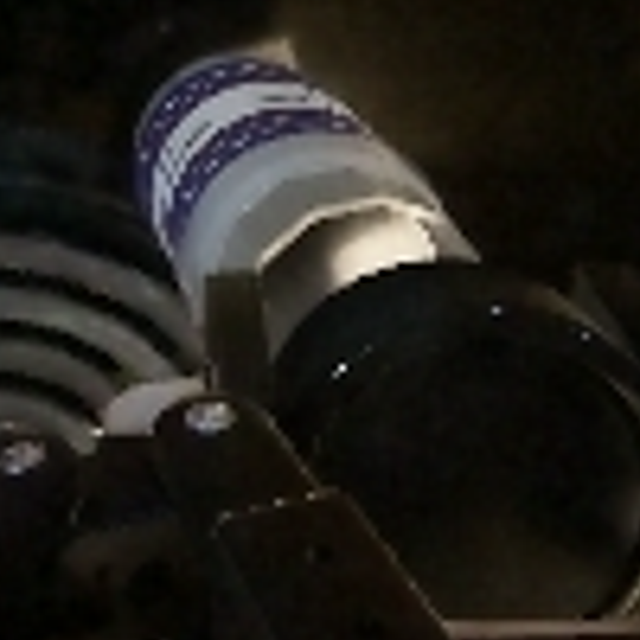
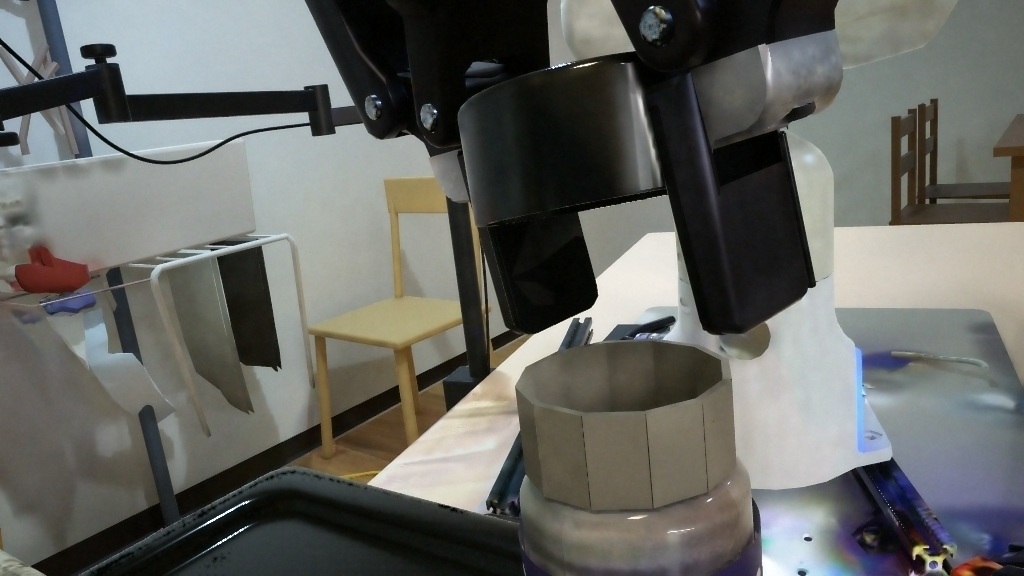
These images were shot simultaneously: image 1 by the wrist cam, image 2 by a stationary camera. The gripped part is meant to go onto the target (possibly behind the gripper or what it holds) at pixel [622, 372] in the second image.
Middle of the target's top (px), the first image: (365, 326)
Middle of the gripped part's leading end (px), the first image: (438, 431)
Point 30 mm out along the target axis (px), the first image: (434, 415)
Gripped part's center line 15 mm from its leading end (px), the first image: (465, 484)
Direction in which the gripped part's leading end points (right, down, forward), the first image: [-0.04, -0.21, 0.98]
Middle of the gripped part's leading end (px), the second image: (602, 209)
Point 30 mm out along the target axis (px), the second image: (608, 210)
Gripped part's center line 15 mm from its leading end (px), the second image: (589, 122)
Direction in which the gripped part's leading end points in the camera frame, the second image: [0.15, 0.99, 0.08]
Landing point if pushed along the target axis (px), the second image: (616, 376)
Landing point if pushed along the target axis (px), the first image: (367, 338)
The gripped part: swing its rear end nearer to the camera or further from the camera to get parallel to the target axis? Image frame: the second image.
Nearer
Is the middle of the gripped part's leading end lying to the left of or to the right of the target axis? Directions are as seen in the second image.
Left
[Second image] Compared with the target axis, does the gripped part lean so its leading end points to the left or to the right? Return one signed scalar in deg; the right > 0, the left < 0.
3
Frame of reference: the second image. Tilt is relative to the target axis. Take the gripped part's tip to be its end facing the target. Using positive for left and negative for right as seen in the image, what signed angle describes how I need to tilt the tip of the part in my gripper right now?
3°
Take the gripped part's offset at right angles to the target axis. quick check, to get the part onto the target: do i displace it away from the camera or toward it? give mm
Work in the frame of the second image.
away from the camera, 2 mm
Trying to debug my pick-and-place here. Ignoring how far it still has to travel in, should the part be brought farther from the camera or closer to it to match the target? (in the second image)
Farther
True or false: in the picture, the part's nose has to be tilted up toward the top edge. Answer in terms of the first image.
True
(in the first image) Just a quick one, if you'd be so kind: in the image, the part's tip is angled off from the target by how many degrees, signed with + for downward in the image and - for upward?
+4°
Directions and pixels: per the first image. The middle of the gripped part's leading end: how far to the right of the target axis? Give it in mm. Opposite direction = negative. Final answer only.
0
